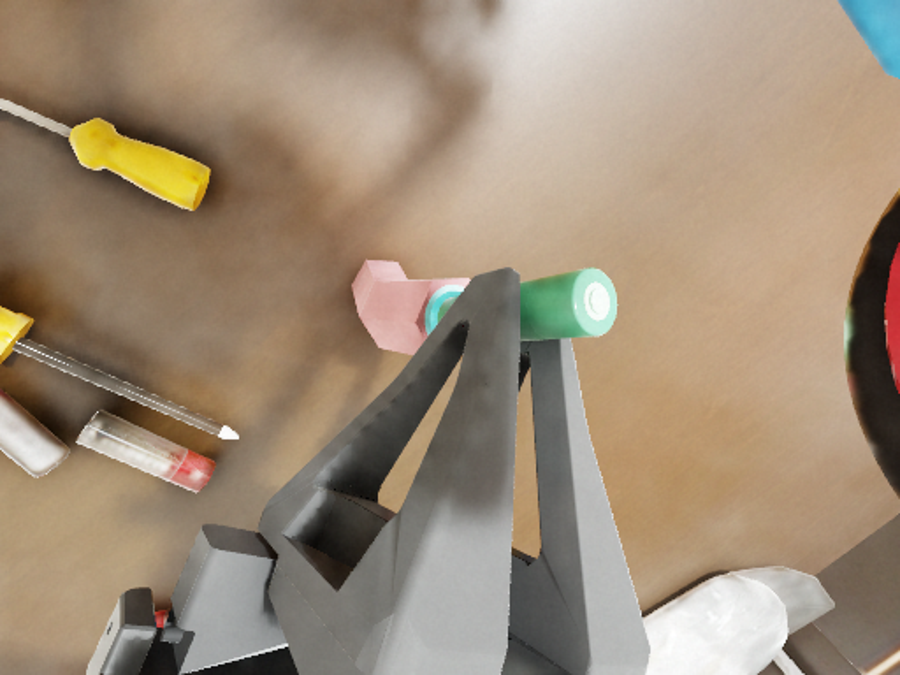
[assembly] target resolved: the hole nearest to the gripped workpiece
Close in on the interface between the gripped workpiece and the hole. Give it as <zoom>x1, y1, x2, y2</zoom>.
<zoom>370, 240, 610, 480</zoom>
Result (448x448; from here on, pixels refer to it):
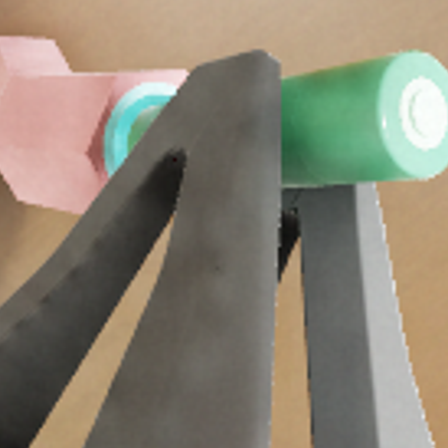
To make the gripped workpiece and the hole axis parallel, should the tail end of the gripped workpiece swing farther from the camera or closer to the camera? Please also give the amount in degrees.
1° farther
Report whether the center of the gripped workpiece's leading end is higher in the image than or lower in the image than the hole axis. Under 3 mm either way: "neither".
neither
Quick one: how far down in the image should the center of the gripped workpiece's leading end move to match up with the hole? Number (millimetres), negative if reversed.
-1
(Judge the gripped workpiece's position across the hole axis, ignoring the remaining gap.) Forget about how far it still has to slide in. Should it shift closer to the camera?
No
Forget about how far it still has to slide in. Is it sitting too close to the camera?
Yes
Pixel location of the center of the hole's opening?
(156, 145)
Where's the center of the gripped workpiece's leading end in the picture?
(162, 150)
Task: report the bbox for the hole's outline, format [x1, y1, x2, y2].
[113, 93, 197, 197]
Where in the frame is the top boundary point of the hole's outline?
(161, 93)
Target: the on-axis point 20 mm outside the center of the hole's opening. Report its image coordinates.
(238, 152)
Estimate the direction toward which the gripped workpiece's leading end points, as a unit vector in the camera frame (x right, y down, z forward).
[-0.57, 0.05, 0.82]
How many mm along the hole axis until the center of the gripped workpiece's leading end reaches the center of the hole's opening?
5 mm
